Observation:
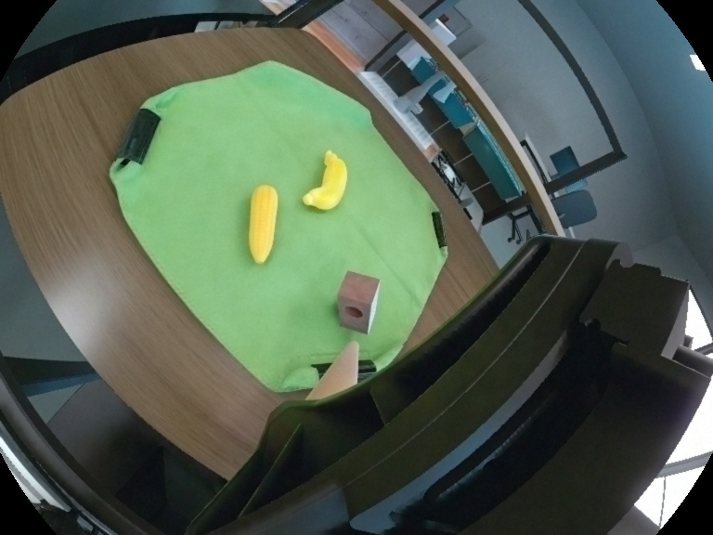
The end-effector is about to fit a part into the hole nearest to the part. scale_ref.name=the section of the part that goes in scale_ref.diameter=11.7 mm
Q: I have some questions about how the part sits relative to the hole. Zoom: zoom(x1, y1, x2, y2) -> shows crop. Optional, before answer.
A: zoom(270, 260, 430, 420)
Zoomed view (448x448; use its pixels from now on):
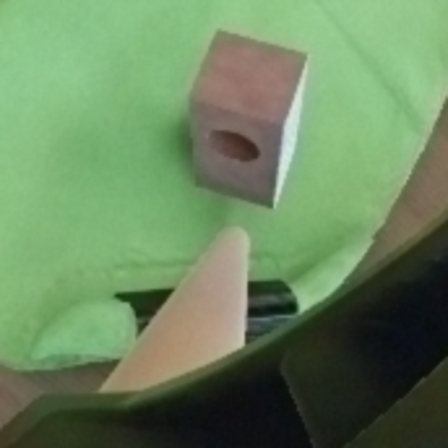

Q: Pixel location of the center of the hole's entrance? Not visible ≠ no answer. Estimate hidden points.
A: (233, 145)

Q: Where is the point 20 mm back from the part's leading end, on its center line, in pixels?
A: (207, 308)

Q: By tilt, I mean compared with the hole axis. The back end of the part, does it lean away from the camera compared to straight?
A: No

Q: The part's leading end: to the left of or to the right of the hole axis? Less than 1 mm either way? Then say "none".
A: right

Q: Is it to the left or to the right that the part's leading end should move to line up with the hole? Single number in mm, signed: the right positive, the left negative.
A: -7.0

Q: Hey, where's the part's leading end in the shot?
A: (237, 229)

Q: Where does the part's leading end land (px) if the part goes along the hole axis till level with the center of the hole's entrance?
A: (268, 142)

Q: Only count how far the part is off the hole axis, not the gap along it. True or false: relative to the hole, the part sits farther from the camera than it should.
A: False

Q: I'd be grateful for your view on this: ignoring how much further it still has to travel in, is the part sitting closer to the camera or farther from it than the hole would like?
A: closer

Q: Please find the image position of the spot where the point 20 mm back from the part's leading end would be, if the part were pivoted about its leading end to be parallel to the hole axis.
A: (204, 319)

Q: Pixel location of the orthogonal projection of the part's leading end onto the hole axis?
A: (200, 229)

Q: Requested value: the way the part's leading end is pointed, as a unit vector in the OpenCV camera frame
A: [0.27, -0.55, 0.79]

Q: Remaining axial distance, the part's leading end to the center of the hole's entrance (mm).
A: 21.3 mm

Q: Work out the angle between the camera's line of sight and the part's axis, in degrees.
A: 52°
